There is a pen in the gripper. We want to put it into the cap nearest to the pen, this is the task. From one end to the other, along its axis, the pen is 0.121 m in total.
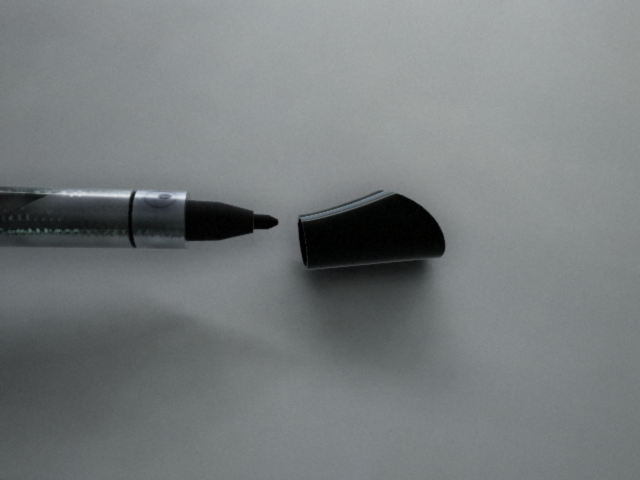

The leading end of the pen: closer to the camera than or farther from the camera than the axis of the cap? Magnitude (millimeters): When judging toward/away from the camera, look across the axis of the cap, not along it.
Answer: Hard to tell from this view: somewhere between 9.0 mm closer and 2.0 mm farther. I'd look again from closer, or from another side.
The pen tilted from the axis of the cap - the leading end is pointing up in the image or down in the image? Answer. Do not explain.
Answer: Down
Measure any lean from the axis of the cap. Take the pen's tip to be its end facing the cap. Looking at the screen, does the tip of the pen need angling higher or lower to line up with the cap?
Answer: Higher
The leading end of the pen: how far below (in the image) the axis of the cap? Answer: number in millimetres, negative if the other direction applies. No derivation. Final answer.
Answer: -6.4
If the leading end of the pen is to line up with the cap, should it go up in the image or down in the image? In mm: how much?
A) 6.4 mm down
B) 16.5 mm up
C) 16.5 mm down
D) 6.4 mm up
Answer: A
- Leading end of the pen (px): (278, 222)
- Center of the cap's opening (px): (302, 242)
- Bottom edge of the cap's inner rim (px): (305, 266)
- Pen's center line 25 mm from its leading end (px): (183, 220)
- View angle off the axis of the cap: 84 degrees
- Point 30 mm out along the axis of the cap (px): (194, 257)
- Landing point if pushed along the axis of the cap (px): (301, 219)
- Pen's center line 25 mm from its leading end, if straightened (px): (184, 234)
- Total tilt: 8 degrees
